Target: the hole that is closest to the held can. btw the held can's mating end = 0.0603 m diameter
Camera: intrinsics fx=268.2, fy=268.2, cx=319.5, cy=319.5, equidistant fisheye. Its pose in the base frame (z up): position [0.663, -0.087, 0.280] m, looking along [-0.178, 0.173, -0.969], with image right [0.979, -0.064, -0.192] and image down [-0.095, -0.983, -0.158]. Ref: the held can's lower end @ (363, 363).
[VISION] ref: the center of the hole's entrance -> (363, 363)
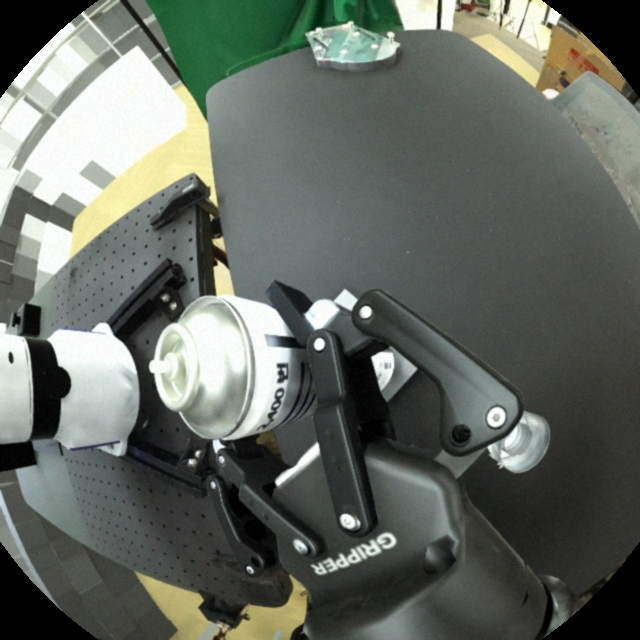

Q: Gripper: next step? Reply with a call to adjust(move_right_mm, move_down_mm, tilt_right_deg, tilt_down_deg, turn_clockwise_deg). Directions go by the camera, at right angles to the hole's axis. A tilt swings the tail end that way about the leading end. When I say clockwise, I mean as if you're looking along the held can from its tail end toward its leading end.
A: adjust(-0.5, 0.4, 20, -1, 0)

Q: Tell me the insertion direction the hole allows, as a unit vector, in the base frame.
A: [0.00, 0.00, -1.00]

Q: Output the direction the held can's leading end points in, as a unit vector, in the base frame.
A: [0.34, -0.01, -0.94]

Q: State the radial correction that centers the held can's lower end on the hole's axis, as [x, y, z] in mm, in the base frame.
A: [-0.5, -0.4, 0.0]
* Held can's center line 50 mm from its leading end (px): (338, 364)
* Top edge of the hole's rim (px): (362, 331)
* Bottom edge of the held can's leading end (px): (363, 394)
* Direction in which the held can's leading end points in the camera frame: [0.52, 0.12, 0.85]

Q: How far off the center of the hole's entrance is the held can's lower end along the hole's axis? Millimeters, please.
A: Unclear from nearly end-on: roughly 1 to 28 mm. A side view would settle it.
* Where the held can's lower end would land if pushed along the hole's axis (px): (363, 363)
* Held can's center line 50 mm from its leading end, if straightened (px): (361, 363)
